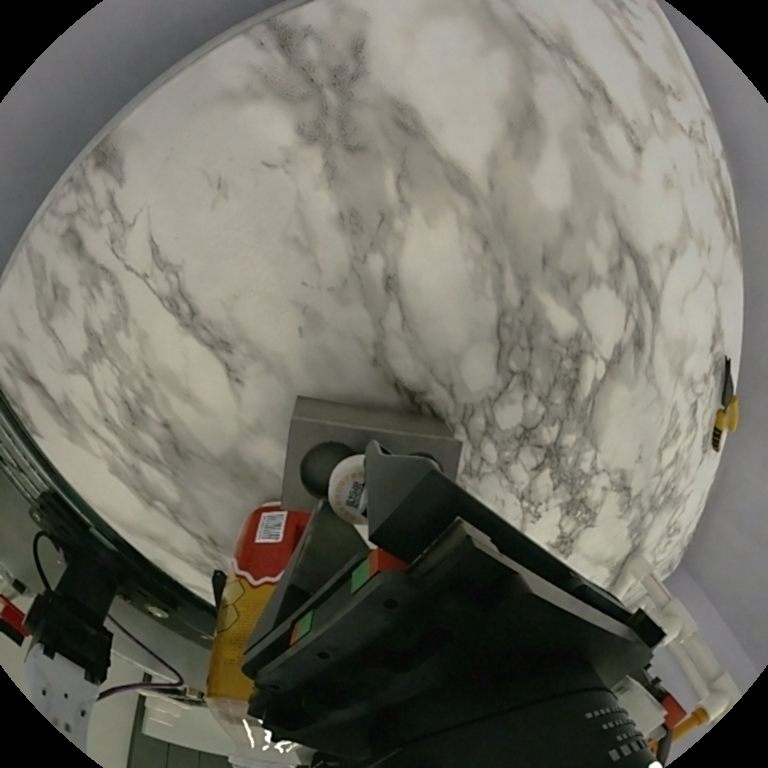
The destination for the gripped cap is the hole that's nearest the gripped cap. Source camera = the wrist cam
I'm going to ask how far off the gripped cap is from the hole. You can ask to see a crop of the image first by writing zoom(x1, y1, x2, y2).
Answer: zoom(310, 360, 510, 560)
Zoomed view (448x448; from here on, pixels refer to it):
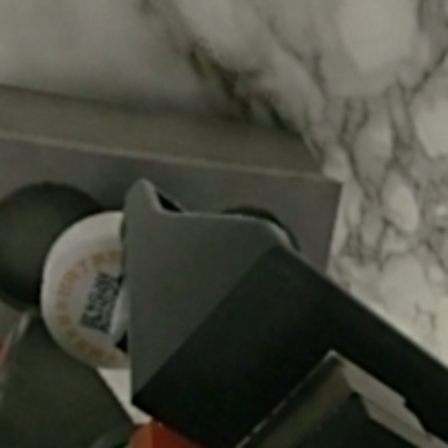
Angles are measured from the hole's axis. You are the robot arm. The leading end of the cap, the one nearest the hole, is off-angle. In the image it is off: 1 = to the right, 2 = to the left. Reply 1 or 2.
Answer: 1
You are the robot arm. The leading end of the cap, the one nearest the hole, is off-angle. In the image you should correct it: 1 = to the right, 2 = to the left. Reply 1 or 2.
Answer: 2
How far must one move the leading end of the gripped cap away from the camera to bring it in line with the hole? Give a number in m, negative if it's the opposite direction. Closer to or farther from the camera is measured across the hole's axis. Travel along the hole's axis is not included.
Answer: -0.0076
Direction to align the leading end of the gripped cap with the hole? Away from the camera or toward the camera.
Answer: Toward
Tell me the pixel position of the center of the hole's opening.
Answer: (47, 251)
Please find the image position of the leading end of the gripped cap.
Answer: (119, 282)
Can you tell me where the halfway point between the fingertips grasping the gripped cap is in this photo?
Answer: (131, 298)
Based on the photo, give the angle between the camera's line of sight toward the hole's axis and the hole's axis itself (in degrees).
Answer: 16.7
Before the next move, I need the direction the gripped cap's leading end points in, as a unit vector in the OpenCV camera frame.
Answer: [-0.05, -0.10, 0.99]
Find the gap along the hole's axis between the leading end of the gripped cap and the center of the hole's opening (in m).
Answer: 0.0141
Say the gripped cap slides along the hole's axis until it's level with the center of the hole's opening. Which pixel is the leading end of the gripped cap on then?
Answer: (108, 262)
